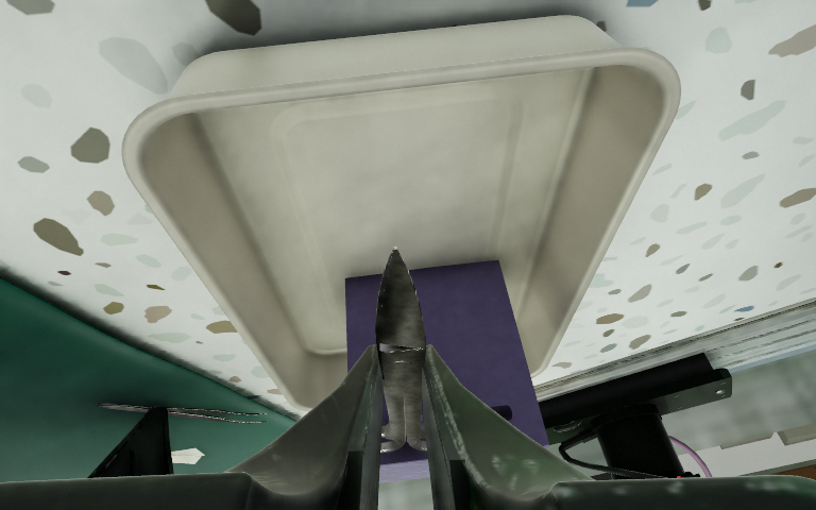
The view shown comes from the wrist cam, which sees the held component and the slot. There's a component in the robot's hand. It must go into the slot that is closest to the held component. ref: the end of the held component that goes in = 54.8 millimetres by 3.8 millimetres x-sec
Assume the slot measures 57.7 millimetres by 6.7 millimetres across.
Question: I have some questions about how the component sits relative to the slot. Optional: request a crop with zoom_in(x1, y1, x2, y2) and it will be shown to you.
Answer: zoom_in(210, 120, 600, 510)
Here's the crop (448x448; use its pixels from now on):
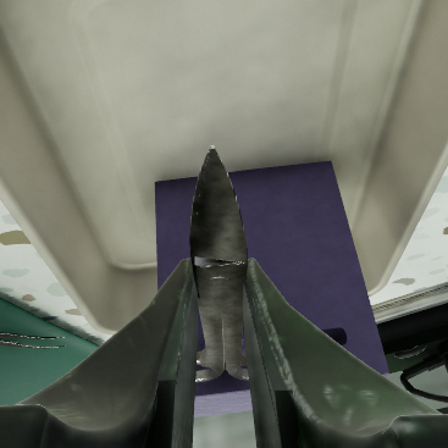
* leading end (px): (225, 378)
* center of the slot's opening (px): (272, 344)
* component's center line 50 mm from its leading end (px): (223, 332)
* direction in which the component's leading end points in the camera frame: [0.01, 0.60, 0.80]
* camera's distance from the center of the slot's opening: 22.0 cm
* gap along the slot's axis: 2.5 mm
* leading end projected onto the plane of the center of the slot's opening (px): (225, 379)

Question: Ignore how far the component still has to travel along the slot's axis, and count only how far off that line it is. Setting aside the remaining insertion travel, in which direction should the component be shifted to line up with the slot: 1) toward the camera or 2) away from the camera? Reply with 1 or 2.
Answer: 2

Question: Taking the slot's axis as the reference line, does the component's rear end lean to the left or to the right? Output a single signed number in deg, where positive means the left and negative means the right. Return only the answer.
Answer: -1

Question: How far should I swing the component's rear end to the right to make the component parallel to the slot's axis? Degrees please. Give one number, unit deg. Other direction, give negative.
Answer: -1

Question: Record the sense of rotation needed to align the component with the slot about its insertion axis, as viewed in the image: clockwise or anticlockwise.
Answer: anticlockwise

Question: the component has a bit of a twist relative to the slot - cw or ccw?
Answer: cw
